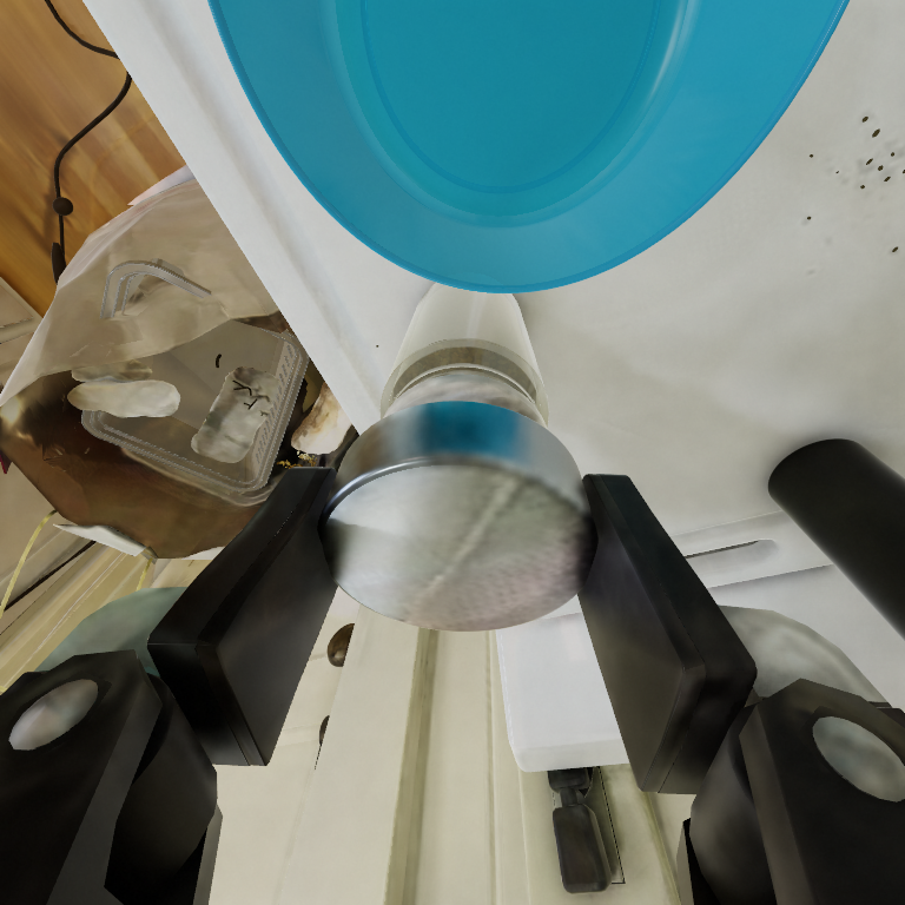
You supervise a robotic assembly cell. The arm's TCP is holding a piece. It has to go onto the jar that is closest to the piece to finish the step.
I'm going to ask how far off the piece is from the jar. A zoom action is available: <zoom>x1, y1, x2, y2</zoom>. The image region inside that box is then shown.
<zoom>250, 230, 620, 600</zoom>
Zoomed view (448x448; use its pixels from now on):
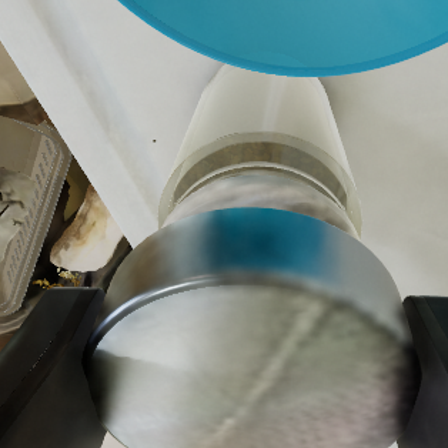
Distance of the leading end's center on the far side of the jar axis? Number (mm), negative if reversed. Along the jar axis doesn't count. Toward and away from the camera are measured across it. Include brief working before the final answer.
Leading end at (252, 328), jar at (256, 287)
Gap along the axis ≈ 12.7 mm
Pushed straight on, it lands at (255, 279)
Its miss has a component of 8.0 px to the near side
Scale that way ≈ 4.54 px/mm
Offset = 8.0 / 4.54 = 1.8 mm
Answer: -1.8
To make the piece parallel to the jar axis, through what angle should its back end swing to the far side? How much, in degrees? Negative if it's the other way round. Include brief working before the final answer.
If it were straight, the piece would be seen about 42° from end-on
It's seen about 46° from end-on
Its back end leans 46 - 42 = 4° to the far side, so its leading end points to the near side
Answer: -4
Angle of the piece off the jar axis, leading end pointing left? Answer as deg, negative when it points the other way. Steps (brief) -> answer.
Leading end at (252, 328)
10 mm back along its center line: (250, 381)
If it were straight, that would be at (250, 377)
The difference has a component of 0.2 px left
At about 7.26 px/mm, that's 0.2 / 7.26 = 0.0 mm
Its back end leans asin(0.0 / 10) = 0° that way
Answer: 0
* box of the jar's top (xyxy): [148, 189, 367, 363]
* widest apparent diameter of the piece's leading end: 294 px
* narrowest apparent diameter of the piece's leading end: 209 px
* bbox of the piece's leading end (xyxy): [108, 204, 401, 413]
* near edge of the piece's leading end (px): (258, 204)
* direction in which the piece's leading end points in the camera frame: [0.05, -0.63, 0.77]
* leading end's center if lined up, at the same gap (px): (254, 337)
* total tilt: 4 degrees
